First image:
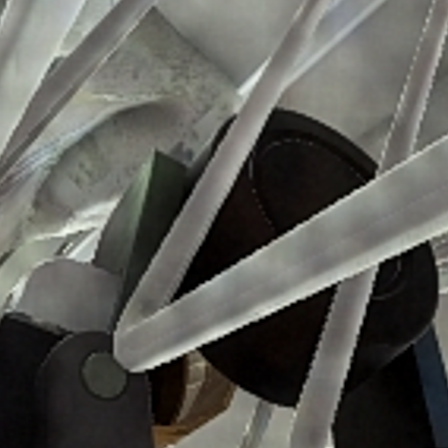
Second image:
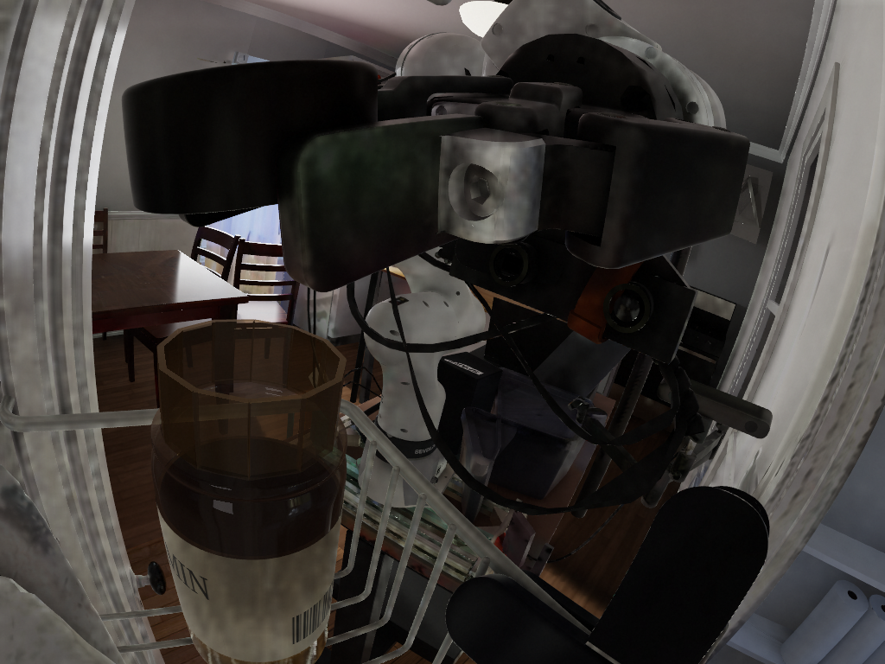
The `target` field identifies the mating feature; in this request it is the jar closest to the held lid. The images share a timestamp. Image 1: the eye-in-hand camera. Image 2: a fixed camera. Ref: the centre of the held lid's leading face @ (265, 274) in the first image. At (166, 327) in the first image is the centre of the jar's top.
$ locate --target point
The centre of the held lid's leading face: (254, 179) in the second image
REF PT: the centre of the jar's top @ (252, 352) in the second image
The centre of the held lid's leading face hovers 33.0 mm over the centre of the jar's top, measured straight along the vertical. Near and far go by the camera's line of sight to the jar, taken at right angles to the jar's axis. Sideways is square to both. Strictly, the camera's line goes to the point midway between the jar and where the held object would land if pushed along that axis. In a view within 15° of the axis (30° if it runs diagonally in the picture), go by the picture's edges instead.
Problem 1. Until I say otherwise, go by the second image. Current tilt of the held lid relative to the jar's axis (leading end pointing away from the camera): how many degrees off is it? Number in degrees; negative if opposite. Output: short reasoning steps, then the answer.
If it were straight, the held lid would be seen about 87° from end-on
It's seen about 80° from end-on
Its tail end leans 87 - 80 = 7° toward the camera, so its leading end points away from the camera
Answer: 7

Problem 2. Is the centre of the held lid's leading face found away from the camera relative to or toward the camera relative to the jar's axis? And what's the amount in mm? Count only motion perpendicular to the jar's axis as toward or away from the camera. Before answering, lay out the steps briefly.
The second image: leading end at (254, 179), jar at (252, 352)
The first image: leading end at (265, 274), jar at (166, 327)
Let g be the gap along the axis, d the offset away from the second image's camera, and s the offset to the right in the second image
s ≈ -3.3 mm
In the second image it looks 30.6 mm out along the axis: 0.91 g + 0.41 d + 0.01 s = 30.6
In the first image it looks 0.5 mm across the axis (down is positive): 0.97 d + 0.24 s = 0.5
Solving: g = 33.1 mm, d = 1.3 mm
Answer: away, 1.3 mm

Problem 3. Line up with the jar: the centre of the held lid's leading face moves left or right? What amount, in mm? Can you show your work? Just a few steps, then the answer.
Leading end at (254, 179), jar at (252, 352)
Gap along the axis ≈ 33.0 mm
Pushed straight on, it lands at (236, 348)
Its miss has a component of 16.2 px left
Scale that way ≈ 4.93 px/mm
Offset = 16.2 / 4.93 = 3.3 mm
Answer: right, 3.3 mm

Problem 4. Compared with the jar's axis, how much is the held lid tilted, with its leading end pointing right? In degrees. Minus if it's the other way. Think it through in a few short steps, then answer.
Leading end at (254, 179)
10 mm back along its center line: (251, 124)
If it were straight, that would be at (264, 124)
The difference has a component of 13.2 px left
At about 5.52 px/mm, that's 13.2 / 5.52 = 2.4 mm
Its tail end leans asin(2.4 / 10) = 14° that way, so its leading end points right
Answer: 14
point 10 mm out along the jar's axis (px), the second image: (256, 304)
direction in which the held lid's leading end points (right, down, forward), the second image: [-0.04, 0.86, 0.51]
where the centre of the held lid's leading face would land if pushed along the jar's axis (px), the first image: (181, 322)
